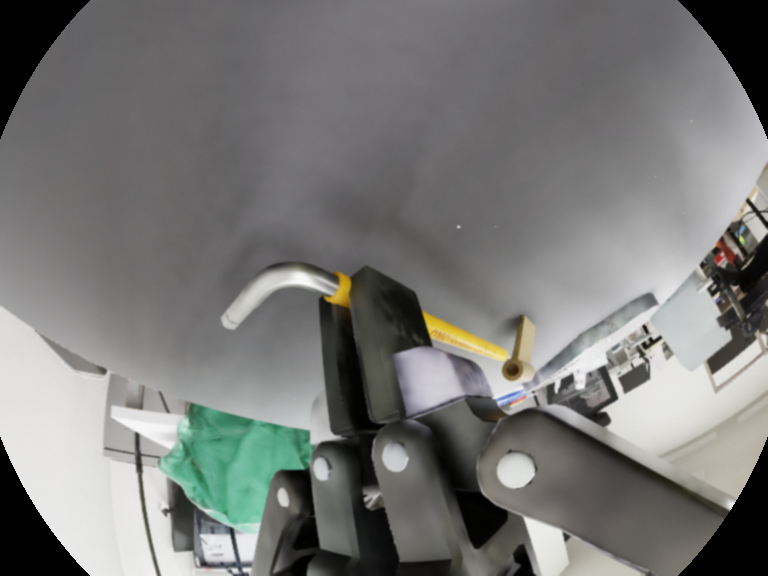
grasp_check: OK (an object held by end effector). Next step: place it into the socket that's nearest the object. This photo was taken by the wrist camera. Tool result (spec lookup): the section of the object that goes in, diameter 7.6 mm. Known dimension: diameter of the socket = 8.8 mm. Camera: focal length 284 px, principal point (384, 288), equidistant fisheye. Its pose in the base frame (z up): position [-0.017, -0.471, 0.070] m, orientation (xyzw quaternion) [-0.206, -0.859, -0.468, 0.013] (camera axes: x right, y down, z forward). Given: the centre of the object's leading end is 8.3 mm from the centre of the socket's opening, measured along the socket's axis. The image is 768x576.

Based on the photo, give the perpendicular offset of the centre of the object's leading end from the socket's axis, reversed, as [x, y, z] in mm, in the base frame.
[2.1, 0.9, 7.6]
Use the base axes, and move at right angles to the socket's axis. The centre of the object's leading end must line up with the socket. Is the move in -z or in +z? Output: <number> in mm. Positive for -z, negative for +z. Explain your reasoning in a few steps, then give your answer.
Move down in the image ≈ 7.2 mm, along [0.61, 0.24, 0.76]
Move away from the camera ≈ -3.2 mm, along [0.70, 0.28, -0.66]
z: 7.2 × 0.76 + -3.2 × -0.66 = 7.6 mm
So: -7.6
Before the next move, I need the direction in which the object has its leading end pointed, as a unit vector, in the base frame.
[-0.36, 0.93, 0.00]
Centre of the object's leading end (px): (507, 356)
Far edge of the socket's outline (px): (506, 368)
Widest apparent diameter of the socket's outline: 13 px
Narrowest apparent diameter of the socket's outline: 12 px
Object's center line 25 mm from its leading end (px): (495, 352)
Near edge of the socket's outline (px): (518, 371)
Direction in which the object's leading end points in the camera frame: [0.65, 0.31, 0.69]
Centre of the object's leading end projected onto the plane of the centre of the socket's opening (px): (511, 358)
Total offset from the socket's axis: 7.9 mm
